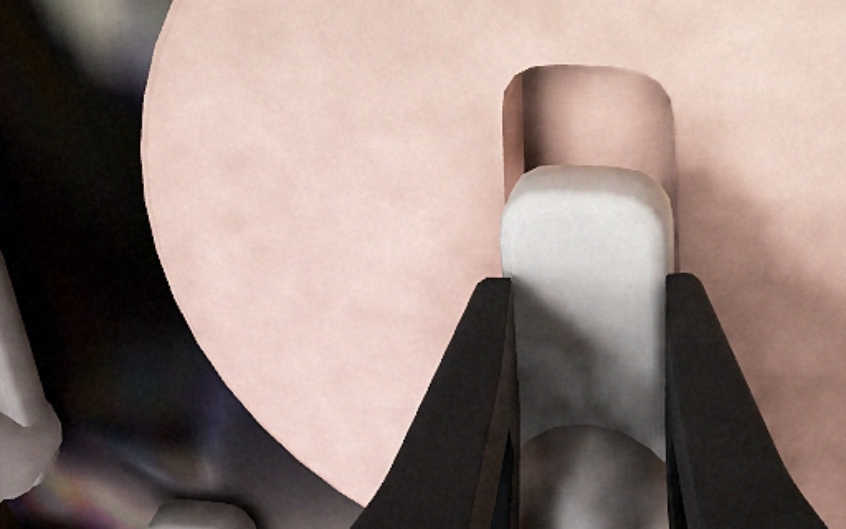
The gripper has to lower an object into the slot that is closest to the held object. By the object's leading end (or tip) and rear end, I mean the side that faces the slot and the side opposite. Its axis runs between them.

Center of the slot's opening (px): (592, 255)
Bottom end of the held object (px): (598, 347)
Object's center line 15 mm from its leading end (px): (575, 433)
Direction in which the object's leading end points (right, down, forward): [0.16, -0.50, 0.85]
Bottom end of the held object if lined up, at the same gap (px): (572, 325)
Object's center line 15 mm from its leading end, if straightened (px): (575, 437)
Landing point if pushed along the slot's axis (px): (616, 276)

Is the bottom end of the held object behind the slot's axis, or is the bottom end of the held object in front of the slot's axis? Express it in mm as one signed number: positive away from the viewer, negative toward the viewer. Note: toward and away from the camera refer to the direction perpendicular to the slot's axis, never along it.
2.0

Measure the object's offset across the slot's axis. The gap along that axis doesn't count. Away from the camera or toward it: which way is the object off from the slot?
away

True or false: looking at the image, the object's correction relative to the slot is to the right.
False

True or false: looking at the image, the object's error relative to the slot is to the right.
True

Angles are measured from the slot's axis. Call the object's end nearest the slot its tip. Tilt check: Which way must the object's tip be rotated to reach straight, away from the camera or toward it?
The tip must be rotated 2° toward the camera.

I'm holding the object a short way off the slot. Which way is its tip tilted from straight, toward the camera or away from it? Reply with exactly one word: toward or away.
away
